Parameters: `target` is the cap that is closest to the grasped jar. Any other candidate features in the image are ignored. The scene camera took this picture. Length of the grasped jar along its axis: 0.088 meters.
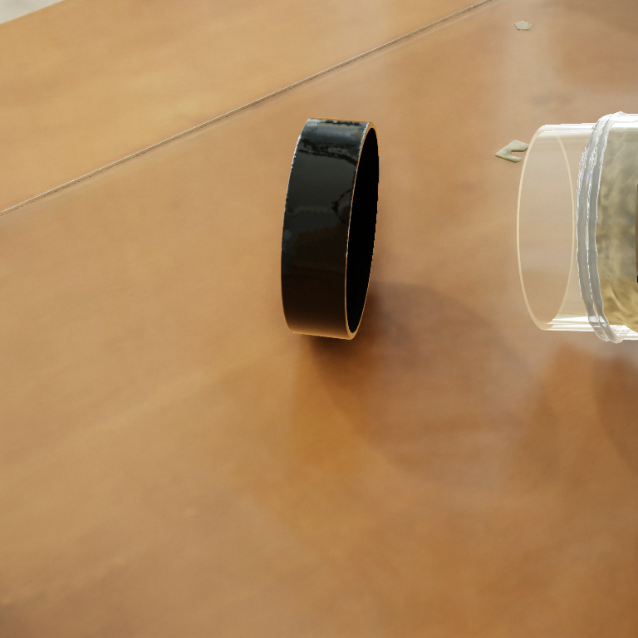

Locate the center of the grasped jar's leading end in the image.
(547, 228)

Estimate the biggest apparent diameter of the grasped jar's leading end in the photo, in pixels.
204 px

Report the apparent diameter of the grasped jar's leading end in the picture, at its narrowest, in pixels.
57 px

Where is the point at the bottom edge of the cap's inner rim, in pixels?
(353, 334)

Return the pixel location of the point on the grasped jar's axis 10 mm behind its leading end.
(598, 227)

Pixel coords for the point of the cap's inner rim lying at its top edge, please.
(373, 126)

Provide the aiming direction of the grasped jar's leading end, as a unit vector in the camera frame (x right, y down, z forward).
[-0.90, -0.03, 0.44]

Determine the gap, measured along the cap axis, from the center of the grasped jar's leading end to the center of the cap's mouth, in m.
0.0365 m

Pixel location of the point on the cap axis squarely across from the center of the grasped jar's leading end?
(545, 248)

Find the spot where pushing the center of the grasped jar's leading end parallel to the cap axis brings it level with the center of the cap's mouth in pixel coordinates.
(363, 210)

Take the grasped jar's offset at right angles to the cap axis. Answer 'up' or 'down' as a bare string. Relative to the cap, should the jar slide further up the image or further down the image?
down

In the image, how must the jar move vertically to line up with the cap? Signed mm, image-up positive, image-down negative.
-4.0 mm

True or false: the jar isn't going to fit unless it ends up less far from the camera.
False

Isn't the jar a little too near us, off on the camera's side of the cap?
Yes

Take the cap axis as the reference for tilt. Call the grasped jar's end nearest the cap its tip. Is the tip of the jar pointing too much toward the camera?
No

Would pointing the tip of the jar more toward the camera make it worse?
No

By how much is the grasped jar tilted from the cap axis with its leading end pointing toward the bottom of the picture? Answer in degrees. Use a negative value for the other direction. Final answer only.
5

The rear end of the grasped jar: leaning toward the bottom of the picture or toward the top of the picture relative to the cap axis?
Up

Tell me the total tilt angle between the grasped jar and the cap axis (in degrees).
18°
